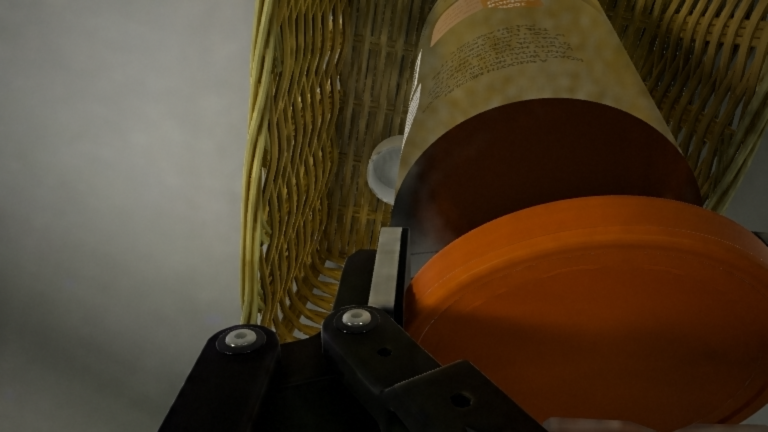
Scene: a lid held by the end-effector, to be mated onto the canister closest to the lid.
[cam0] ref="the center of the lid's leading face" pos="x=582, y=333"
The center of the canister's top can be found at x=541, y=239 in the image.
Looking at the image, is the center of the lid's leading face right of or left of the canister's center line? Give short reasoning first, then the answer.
Leading end at x=582, y=333, canister at x=541, y=239
Gap along the axis ≈ 29.5 mm
Pushed straight on, it lands at x=565, y=249
Its miss has a component of 21.2 px right
Scale that way ≈ 4.32 px/mm
Offset = 21.2 / 4.32 = 4.9 mm
Answer: Right
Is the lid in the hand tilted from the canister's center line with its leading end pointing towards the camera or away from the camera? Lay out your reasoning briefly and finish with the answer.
If it were straight, the lid would be seen about 43° from end-on
It's seen about 54° from end-on
Its back end leans 54 - 43 = 11° away from the camera, so its leading end points towards the camera
Answer: Towards
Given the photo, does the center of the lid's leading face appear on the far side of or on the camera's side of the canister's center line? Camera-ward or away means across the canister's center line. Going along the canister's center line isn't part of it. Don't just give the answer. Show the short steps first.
Leading end at x=582, y=333, canister at x=541, y=239
Gap along the axis ≈ 29.5 mm
Pushed straight on, it lands at x=565, y=249
Its miss has a component of 12.9 px away from the camera
Scale that way ≈ 3.44 px/mm
Offset = 12.9 / 3.44 = 3.8 mm
Answer: Far side
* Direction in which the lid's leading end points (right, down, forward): [0.04, -0.69, 0.72]
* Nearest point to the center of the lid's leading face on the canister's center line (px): x=554, y=322
